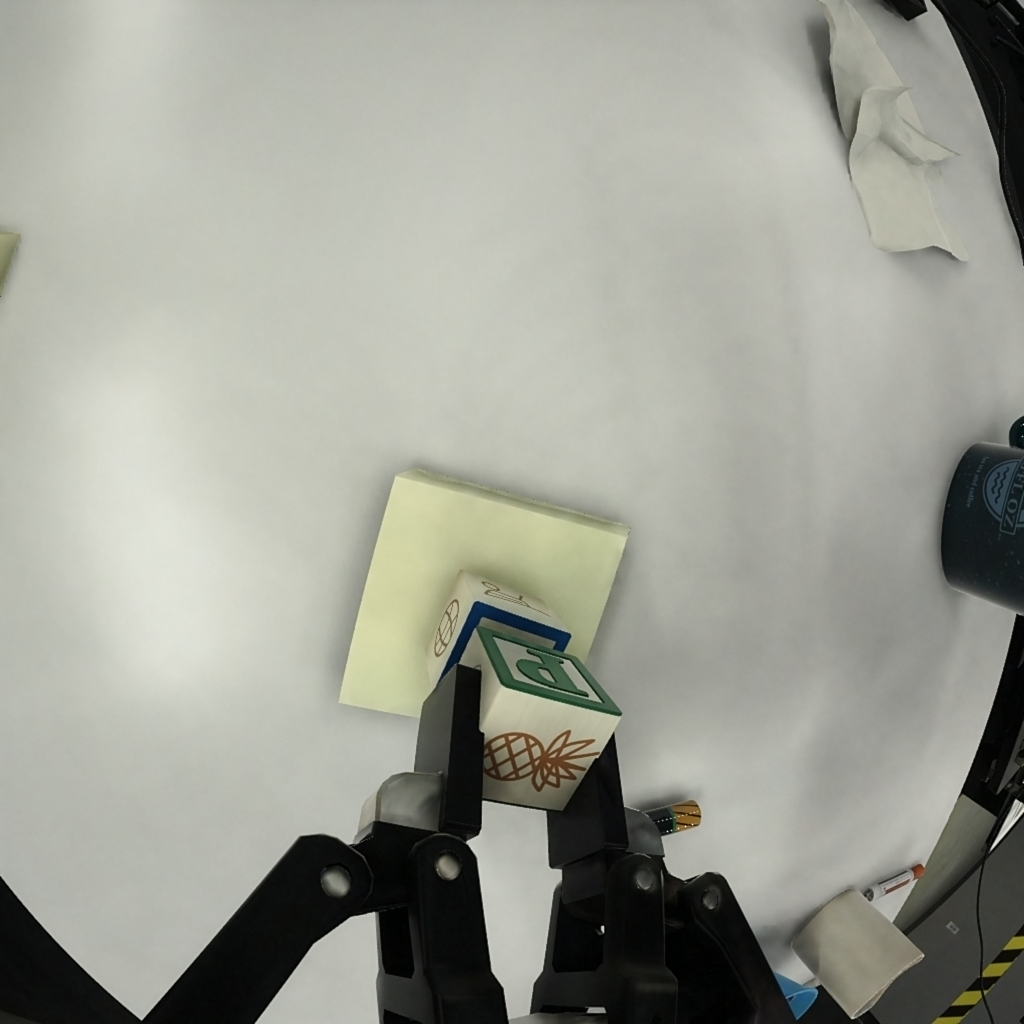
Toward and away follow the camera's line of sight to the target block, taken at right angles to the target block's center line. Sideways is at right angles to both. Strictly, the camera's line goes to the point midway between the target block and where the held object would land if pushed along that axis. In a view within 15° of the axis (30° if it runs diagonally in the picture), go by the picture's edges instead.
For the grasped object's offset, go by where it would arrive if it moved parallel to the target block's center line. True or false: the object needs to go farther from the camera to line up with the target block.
False
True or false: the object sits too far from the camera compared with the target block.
True
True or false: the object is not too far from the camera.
False
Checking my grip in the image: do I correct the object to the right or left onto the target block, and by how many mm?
Right, 2.2 mm
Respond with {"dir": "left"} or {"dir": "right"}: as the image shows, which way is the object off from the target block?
{"dir": "left"}
